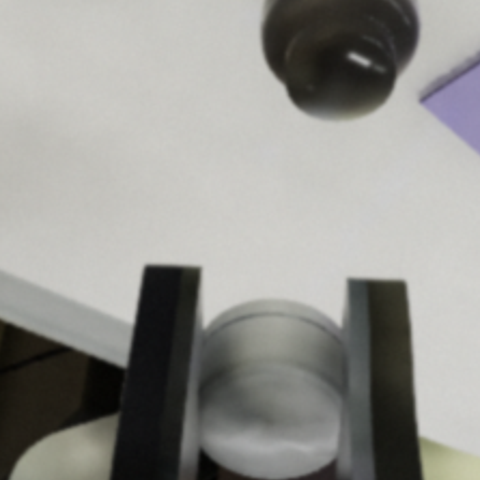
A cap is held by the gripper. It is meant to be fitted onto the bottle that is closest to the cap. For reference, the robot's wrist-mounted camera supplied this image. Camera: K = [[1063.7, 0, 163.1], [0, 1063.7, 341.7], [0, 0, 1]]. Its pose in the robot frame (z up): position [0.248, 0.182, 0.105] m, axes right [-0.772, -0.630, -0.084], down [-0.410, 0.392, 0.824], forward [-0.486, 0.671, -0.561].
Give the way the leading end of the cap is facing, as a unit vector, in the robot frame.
[-0.19, 0.19, -0.96]
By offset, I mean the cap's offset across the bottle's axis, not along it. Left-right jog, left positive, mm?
-9.0 mm
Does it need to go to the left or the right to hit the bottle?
right
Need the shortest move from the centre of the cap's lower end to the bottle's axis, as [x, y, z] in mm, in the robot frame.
[3.8, -16.5, 0.0]
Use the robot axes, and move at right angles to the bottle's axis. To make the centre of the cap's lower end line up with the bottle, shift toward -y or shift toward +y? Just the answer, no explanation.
-y
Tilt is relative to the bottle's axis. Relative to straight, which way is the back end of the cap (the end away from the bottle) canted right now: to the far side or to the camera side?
Camera side
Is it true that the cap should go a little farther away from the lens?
No
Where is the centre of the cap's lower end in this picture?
[273, 358]
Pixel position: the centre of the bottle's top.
[340, 81]
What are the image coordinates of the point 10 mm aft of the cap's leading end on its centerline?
[271, 407]
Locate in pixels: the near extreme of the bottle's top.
[342, 37]
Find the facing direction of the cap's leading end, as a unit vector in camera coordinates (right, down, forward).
[0.11, -0.64, 0.76]
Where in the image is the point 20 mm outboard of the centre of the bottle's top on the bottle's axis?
[341, 182]
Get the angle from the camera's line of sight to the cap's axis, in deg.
41°
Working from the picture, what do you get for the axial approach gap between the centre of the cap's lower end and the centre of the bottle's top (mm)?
39.5 mm
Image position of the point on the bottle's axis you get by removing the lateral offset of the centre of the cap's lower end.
[342, 296]
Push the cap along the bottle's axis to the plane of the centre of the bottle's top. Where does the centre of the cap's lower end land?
[279, 151]
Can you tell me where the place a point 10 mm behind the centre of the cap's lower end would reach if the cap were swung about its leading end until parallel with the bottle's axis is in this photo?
[271, 420]
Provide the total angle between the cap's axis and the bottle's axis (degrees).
16°
